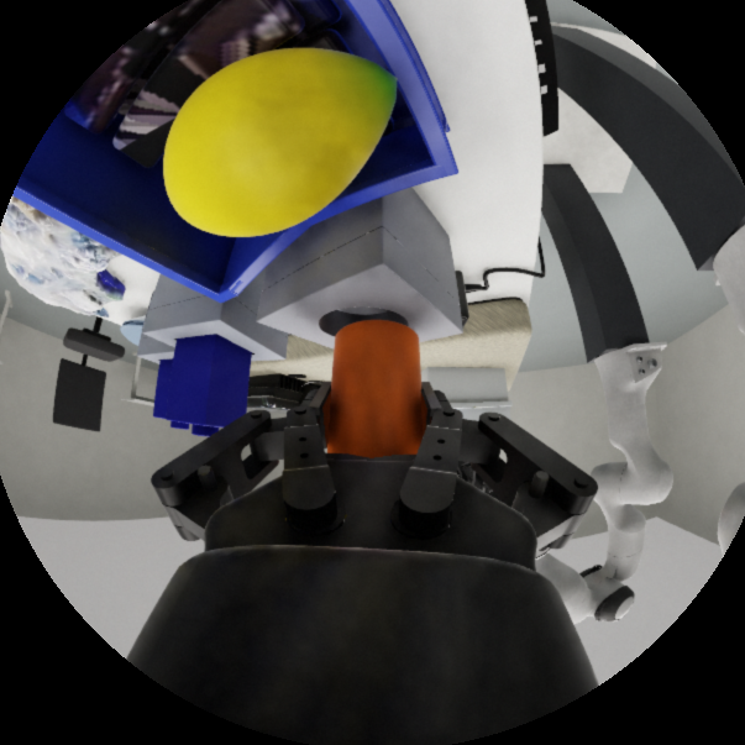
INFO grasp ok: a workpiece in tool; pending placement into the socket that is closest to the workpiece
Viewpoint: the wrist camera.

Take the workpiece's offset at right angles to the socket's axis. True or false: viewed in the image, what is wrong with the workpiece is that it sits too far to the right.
True

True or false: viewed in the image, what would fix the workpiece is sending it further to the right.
False

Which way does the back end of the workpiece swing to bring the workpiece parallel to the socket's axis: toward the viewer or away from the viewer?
Away

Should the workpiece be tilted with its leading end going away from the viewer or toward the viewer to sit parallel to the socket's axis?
Toward
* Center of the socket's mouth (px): [363, 326]
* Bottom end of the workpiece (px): [377, 341]
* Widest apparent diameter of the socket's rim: 89 px
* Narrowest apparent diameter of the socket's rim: 34 px
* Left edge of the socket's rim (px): [319, 326]
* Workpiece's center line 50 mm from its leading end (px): [375, 428]
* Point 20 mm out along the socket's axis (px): [362, 359]
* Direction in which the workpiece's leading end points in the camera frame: [0.01, -0.91, 0.42]
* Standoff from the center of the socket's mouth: 9 mm
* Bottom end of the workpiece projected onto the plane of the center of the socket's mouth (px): [377, 326]
